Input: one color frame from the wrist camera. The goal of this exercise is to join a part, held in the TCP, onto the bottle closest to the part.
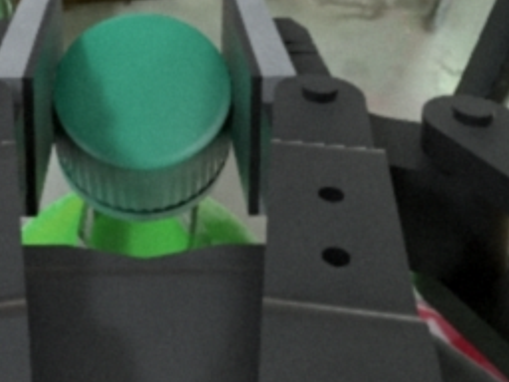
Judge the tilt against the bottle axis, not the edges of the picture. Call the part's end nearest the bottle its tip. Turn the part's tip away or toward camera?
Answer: toward
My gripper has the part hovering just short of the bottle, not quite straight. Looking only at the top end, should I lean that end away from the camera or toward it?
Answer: Away from the camera.
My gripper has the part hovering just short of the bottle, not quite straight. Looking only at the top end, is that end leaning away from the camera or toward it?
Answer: Toward the camera.
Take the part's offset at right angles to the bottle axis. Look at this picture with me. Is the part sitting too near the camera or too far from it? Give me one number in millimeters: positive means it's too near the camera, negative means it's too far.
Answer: +3.0 mm
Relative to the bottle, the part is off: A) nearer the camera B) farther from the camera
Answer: A
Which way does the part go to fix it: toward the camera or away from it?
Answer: Away from the camera, 3.0 mm.
